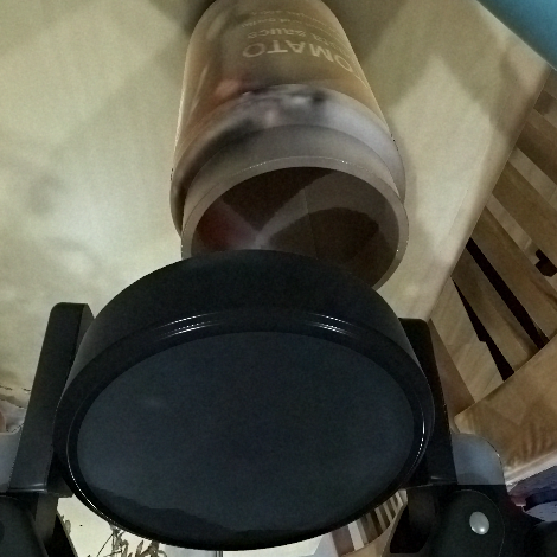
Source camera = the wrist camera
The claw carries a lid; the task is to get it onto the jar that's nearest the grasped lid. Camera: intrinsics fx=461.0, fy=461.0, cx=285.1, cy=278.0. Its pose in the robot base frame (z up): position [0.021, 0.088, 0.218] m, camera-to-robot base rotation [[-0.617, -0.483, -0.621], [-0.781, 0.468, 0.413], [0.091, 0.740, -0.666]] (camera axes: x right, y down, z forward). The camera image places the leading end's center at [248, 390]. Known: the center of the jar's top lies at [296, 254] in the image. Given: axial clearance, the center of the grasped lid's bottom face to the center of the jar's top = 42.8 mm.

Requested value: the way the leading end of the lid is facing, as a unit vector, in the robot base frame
[-0.18, 0.17, -0.97]
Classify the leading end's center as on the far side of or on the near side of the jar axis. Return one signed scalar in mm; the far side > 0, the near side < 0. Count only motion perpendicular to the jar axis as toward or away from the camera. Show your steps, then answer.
Leading end at [248, 390], jar at [296, 254]
Gap along the axis ≈ 42.8 mm
Pushed straight on, it lands at [243, 256]
Its miss has a component of 3.4 px to the near side
Scale that way ≈ 2.43 px/mm
Offset = 3.4 / 2.43 = 1.4 mm
Answer: -1.4
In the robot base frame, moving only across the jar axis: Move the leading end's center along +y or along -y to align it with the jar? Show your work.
Move right ≈ 15.4 mm, along [-0.59, -0.81, 0.00]
Move to the far side ≈ 1.4 mm, along [-0.81, 0.59, 0.00]
y: 15.4 × -0.81 + 1.4 × 0.59 = -11.6 mm
Answer: -y
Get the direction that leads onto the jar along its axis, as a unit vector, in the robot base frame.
[0.00, 0.00, -1.00]
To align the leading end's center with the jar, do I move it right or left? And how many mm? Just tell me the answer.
15.4 mm right
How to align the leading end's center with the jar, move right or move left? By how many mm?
15.4 mm right
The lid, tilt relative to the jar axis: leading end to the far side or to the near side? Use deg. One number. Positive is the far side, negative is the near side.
14
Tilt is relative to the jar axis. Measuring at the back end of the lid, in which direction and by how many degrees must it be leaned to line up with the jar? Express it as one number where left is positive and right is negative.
+2°
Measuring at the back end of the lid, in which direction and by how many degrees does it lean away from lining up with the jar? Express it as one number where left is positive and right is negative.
-2°
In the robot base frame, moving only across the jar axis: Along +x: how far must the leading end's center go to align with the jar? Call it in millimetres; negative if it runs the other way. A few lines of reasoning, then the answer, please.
Move right ≈ 15.4 mm, along [-0.59, -0.81, 0.00]
Move to the far side ≈ 1.4 mm, along [-0.81, 0.59, 0.00]
x: 15.4 × -0.59 + 1.4 × -0.81 = -10.2 mm
Answer: -10.2
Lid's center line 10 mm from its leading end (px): [250, 426]
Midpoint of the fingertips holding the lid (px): [249, 295]
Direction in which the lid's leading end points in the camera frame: [-0.10, -0.55, 0.83]
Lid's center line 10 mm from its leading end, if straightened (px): [250, 432]
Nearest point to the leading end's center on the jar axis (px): [316, 386]
